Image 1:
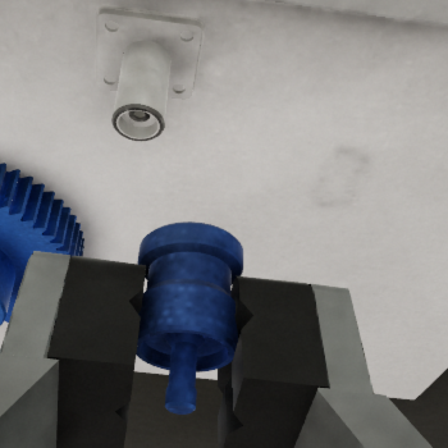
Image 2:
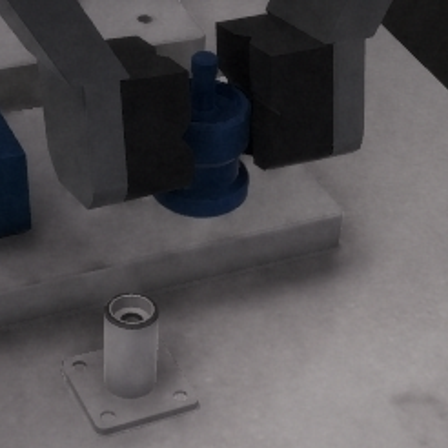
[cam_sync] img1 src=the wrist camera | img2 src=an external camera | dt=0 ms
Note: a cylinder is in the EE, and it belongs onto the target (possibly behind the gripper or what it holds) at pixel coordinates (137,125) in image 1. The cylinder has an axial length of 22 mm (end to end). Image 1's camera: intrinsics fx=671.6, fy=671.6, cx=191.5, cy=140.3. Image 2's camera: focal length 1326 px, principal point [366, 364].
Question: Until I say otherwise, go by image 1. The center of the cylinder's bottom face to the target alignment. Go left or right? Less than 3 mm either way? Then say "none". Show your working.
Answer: Leading end at [191, 248], target at [137, 125]
Gap along the axis ≈ 20.8 mm
Pushed straight on, it lands at [198, 136]
Its miss has a component of 61.6 px right
Scale that way ≈ 6.31 px/mm
Offset = 61.6 / 6.31 = 9.8 mm
So: left
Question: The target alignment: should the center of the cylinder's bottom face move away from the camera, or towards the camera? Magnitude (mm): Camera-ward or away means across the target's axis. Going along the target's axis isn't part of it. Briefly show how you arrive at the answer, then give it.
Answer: Image 1: leading end at [191, 248], target at [137, 125]
Image 2: leading end at [198, 190], target at [131, 308]
Let g be the gap along the axis, d the offset away from image 1's camera, and s the offset to the right in image 1
s ≈ 9.8 mm
In image 1 it looks 15.9 mm out along the axis: 0.74 g + 0.67 d - 0.04 s = 15.9
In image 2 it looks 17.6 mm out along the axis: 0.76 g - 0.6 d + 0.27 s = 17.6
Solving: g = 20.8 mm, d = 1.4 mm
So: 1.4 mm towards
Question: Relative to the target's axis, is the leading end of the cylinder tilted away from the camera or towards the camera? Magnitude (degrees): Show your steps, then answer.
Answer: Leading end at [191, 248]
20 mm back along its center line: [182, 392]
If it were straight, that would be at [182, 392]
The difference has a component of 0.0 px away from the camera
At about 3.18 px/mm, that's 0.0 / 3.18 = 0.0 mm
Its tail end leans asin(0.0 / 20) = 0° that way
So: 0 deg
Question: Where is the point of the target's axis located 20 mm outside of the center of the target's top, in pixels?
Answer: [122, 231]
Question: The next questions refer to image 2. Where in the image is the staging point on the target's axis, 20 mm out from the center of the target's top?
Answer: [133, 203]
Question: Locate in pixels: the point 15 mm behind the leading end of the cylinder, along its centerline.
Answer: [204, 102]
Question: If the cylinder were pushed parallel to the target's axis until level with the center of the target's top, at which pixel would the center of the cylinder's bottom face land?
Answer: [192, 298]
